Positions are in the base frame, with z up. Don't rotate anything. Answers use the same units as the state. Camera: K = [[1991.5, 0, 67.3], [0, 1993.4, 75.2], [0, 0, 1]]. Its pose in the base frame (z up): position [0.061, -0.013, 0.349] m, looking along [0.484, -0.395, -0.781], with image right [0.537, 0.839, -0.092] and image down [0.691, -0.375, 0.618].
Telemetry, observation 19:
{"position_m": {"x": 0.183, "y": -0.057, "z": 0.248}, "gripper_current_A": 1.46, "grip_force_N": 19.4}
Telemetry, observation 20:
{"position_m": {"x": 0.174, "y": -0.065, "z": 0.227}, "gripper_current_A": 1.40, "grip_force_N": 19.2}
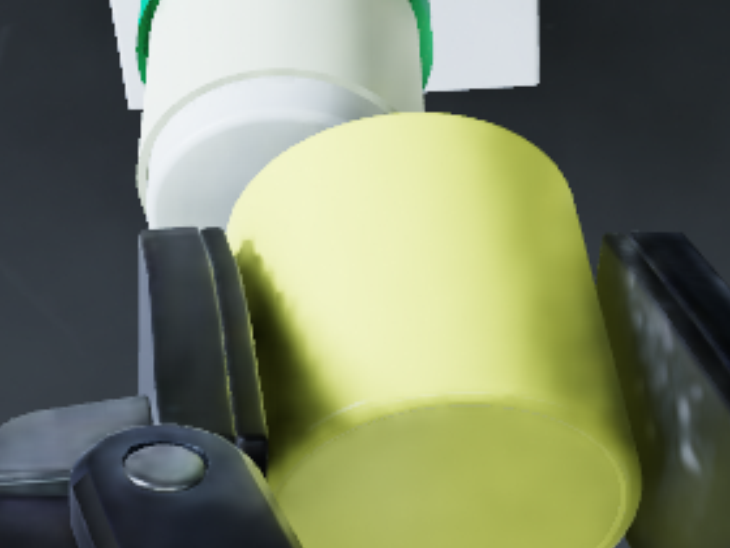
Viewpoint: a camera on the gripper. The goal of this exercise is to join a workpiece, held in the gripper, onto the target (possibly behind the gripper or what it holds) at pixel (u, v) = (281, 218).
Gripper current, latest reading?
1.40 A
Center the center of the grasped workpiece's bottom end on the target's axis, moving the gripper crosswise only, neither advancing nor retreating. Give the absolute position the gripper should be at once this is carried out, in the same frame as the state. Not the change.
{"x": 0.172, "y": -0.075, "z": 0.227}
